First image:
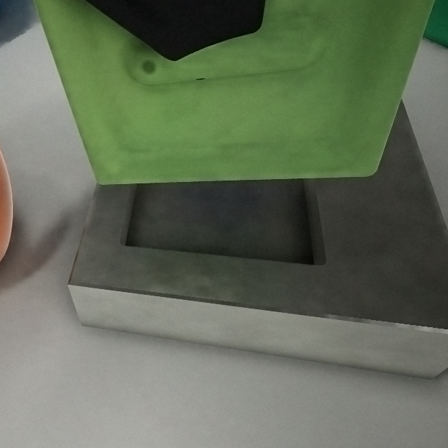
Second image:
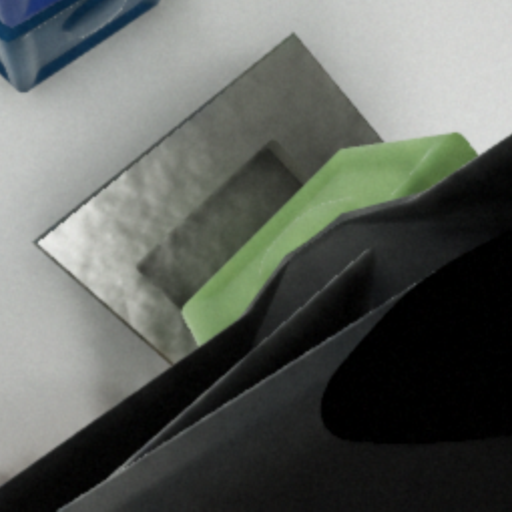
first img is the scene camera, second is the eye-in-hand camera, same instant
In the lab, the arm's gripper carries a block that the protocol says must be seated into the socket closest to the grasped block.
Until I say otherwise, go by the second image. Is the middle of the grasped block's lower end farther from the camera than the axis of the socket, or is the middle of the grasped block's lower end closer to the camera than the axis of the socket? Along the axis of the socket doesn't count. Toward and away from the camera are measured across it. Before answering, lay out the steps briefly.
The second image: leading end at (338, 294), socket at (272, 259)
The first image: leading end at (222, 102), socket at (219, 183)
Let g be the gap along the axis, d the offset away from the second image's camera, and s the offset downward in the second image
s ≈ 6.7 mm
In the second image it looks 17.8 mm out along the axis: 0.33 g + 0.94 d - 0.06 s = 17.8
In the first image it looks 19.5 mm out along the axis: 0.69 g - 0.58 d - 0.43 s = 19.5
Solving: g = 37.6 mm, d = 6.2 mm
Answer: Farther

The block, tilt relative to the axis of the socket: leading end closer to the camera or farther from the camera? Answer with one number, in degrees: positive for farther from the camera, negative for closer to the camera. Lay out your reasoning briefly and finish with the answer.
Leading end at (338, 294)
10 mm back along its center line: (354, 302)
If it were straight, that would be at (356, 297)
The difference has a component of 1.8 px closer to the camera
At about 3.65 px/mm, that's 1.8 / 3.65 = 0.5 mm
Its tail end leans asin(0.5 / 10) = 3° that way, so its leading end points farther from the camera
Answer: 3

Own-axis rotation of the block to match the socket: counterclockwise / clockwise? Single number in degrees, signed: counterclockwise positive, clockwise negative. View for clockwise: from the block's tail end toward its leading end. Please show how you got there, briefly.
Across its leading end, its midline runs from (260, 383) to (404, 217)
Matched to the socket, that would run from (259, 382) to (405, 218)
So it's rolled about 1° counterclockwise
Answer: -1

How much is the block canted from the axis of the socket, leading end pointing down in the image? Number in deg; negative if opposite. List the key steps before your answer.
Leading end at (338, 294)
10 mm back along its center line: (354, 302)
If it were straight, that would be at (356, 297)
The difference has a component of 4.7 px down in the image
At about 4.34 px/mm, that's 4.7 / 4.34 = 1.1 mm
Its tail end leans asin(1.1 / 10) = 6° that way, so its leading end points up in the image
Answer: -6

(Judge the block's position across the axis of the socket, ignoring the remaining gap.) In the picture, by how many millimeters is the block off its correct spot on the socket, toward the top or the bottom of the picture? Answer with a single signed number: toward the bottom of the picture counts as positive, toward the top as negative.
+6.7 mm
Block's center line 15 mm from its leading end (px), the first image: (220, 46)
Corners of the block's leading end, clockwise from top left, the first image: (128, 55), (336, 26), (375, 180), (93, 188)
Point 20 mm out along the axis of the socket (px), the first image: (225, 135)
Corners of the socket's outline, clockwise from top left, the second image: (133, 266), (274, 136), (379, 253), (269, 392)
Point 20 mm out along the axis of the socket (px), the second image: (295, 261)
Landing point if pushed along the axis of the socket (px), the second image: (285, 283)
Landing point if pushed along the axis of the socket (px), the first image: (210, 203)
